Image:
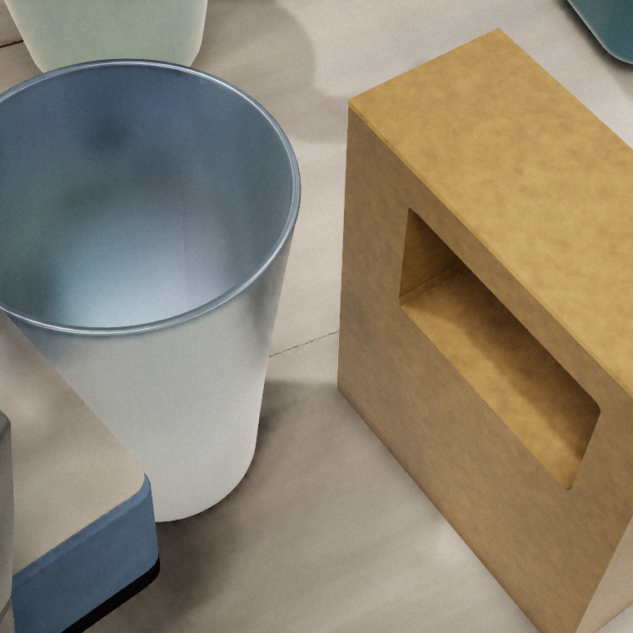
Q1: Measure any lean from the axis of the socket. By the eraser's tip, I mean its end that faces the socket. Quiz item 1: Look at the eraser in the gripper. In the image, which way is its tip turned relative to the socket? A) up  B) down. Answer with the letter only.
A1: A

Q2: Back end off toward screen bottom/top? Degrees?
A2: Toward screen bottom, 2.6°

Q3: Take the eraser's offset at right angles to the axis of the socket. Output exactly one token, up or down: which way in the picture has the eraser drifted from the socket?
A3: up

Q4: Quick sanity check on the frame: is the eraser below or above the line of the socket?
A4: Above

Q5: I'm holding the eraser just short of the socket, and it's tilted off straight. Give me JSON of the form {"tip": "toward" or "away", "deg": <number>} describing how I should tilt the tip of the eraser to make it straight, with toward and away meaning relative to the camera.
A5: {"tip": "toward", "deg": 5.9}

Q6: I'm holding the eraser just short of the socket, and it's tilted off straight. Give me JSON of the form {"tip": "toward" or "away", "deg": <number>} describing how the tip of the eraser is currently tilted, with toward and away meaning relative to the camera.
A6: {"tip": "away", "deg": 5.9}

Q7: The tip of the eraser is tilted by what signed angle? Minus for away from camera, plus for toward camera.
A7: -5.9°

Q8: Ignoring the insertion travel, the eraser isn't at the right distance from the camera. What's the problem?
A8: It's too far from the camera.
